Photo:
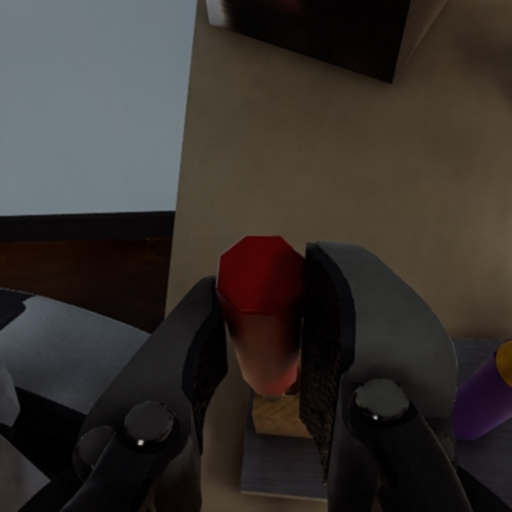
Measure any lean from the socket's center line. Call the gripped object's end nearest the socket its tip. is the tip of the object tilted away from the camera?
yes
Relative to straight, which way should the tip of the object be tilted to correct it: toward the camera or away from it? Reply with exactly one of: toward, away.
toward
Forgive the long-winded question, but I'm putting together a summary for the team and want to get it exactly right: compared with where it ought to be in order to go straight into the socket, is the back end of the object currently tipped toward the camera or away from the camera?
Toward
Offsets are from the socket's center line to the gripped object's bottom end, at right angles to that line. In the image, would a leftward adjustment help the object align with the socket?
No
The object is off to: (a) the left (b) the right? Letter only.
a
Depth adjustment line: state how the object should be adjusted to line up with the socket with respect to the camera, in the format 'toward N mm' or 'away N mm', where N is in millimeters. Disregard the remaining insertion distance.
away 4.6 mm
